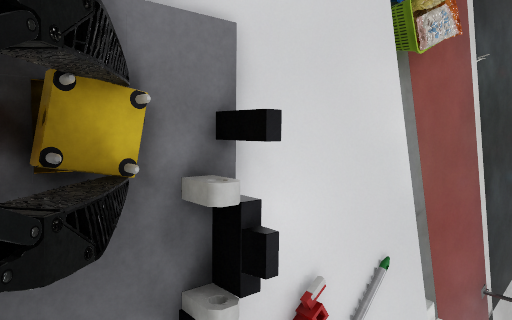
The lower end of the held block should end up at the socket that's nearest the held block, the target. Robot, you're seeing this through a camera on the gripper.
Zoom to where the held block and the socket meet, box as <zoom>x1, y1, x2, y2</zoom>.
<zoom>0, 20, 210, 230</zoom>
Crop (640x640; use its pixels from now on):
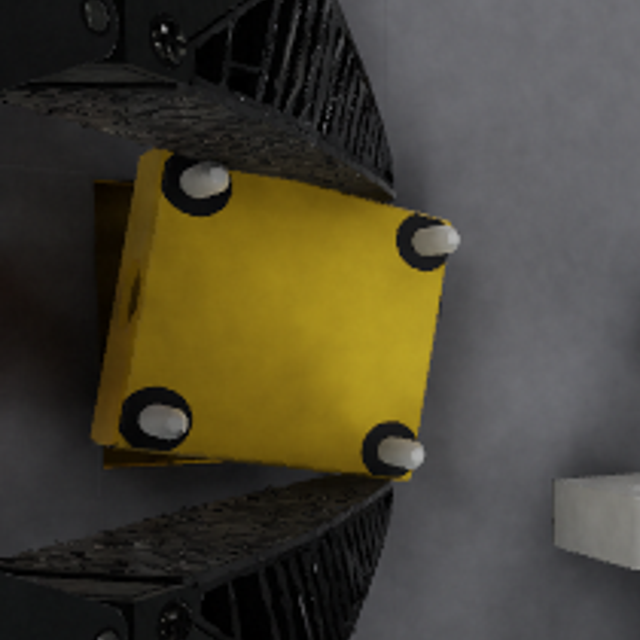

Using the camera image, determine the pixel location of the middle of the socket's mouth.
[253, 327]

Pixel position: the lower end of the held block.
[263, 325]

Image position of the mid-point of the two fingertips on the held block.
[377, 338]

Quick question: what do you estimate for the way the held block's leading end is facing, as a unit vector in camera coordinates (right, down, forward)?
[-0.65, -0.06, 0.76]

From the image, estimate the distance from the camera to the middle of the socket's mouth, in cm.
21.8 cm

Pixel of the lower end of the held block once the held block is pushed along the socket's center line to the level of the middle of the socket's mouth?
[257, 325]

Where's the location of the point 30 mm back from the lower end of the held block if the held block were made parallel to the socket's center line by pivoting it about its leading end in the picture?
[321, 325]

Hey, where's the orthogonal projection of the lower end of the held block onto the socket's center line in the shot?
[259, 327]

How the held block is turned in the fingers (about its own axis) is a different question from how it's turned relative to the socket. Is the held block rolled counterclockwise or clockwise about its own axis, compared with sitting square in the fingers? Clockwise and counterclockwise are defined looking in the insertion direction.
clockwise

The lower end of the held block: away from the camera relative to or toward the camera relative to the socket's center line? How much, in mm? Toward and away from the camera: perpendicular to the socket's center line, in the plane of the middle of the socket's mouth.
away, 0.6 mm

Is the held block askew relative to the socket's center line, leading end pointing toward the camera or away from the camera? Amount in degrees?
toward, 1°

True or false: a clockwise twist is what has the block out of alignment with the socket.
True

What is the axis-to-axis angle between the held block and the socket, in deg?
1°
